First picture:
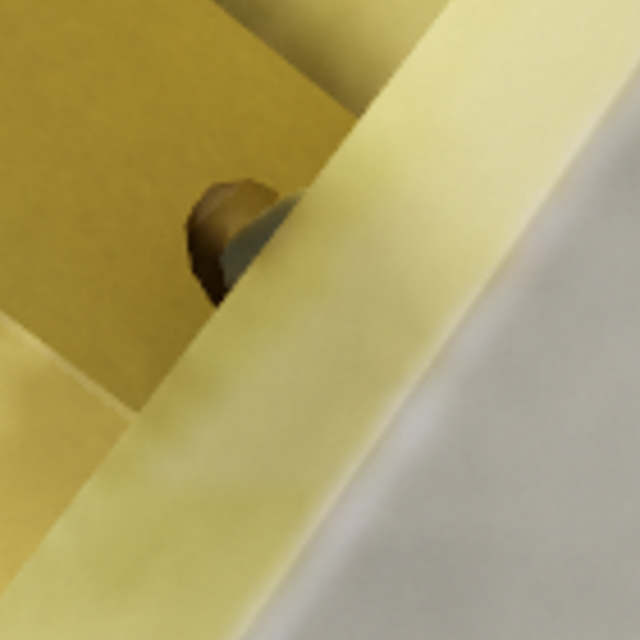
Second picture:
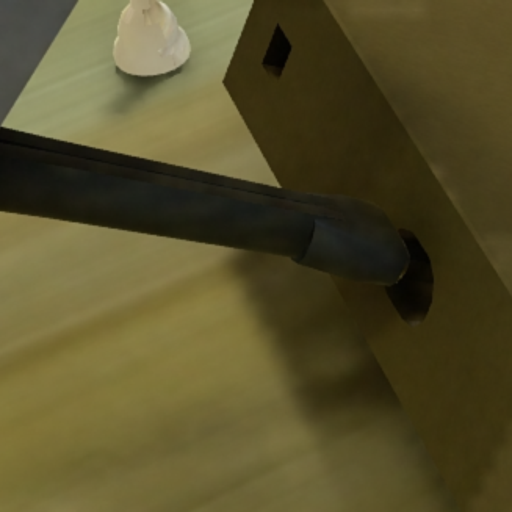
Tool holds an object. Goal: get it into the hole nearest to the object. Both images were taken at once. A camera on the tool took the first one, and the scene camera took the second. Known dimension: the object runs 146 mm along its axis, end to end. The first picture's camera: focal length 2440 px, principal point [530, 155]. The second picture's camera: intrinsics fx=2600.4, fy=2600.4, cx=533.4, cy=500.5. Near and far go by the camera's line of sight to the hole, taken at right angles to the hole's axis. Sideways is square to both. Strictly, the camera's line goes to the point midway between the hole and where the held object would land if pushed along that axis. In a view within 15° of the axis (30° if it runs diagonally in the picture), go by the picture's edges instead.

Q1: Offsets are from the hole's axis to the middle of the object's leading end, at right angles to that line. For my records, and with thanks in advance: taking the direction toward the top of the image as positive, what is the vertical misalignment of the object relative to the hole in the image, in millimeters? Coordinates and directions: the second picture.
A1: +3.3 mm
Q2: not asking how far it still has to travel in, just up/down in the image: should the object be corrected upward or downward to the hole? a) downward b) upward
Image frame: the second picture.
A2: a
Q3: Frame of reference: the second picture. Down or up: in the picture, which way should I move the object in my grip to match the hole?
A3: down
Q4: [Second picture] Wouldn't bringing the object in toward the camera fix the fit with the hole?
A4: No
